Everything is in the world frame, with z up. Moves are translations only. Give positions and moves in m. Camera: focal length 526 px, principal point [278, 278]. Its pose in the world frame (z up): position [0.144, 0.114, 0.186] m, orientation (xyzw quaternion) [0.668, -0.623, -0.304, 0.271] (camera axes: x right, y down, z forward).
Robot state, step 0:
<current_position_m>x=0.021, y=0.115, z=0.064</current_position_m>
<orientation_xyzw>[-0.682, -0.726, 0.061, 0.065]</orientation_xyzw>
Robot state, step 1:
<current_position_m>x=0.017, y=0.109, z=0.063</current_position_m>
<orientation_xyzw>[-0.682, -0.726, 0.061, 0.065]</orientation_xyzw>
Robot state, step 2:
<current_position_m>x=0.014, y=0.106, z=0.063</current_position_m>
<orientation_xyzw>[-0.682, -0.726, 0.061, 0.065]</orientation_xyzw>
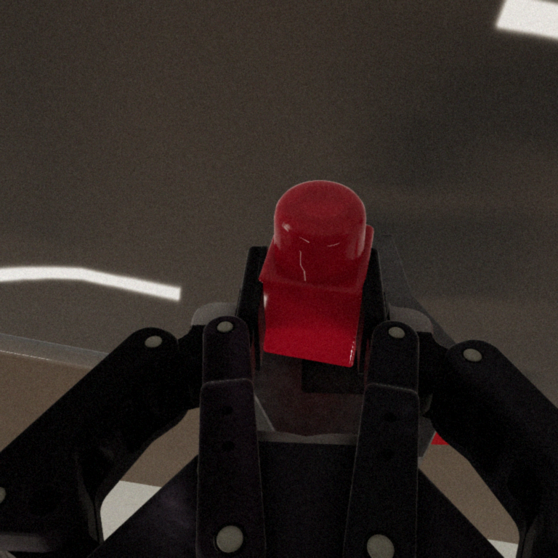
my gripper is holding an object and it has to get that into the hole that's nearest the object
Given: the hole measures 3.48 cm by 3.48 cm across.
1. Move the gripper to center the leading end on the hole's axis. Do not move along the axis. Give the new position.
x=0.015, y=0.093, z=0.065
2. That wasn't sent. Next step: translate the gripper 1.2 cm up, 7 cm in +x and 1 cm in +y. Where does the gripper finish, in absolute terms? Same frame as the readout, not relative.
x=0.084, y=0.116, z=0.075
